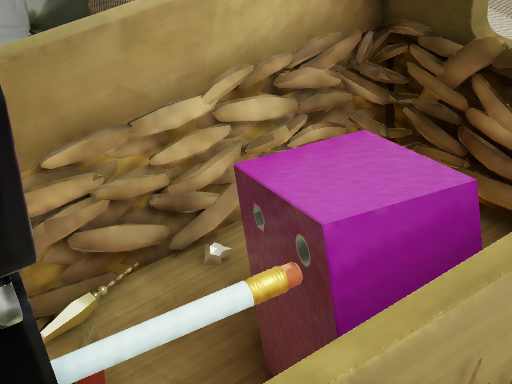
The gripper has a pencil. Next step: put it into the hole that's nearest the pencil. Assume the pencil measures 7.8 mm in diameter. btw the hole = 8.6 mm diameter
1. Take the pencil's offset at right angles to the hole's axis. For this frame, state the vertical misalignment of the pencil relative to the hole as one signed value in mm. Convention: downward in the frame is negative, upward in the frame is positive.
-5 mm

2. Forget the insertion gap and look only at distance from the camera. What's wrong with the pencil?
Too close to the camera.

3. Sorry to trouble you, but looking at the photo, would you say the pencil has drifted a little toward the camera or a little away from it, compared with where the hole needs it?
toward

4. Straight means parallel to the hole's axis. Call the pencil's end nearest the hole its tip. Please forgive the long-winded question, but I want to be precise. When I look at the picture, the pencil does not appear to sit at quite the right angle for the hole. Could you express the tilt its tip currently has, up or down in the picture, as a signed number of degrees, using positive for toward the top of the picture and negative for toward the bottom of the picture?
+6°

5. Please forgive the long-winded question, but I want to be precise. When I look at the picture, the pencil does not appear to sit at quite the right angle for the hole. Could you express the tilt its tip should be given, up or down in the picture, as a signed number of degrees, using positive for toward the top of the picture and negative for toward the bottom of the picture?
-6°

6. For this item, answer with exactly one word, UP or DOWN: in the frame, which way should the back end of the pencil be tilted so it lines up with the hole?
UP
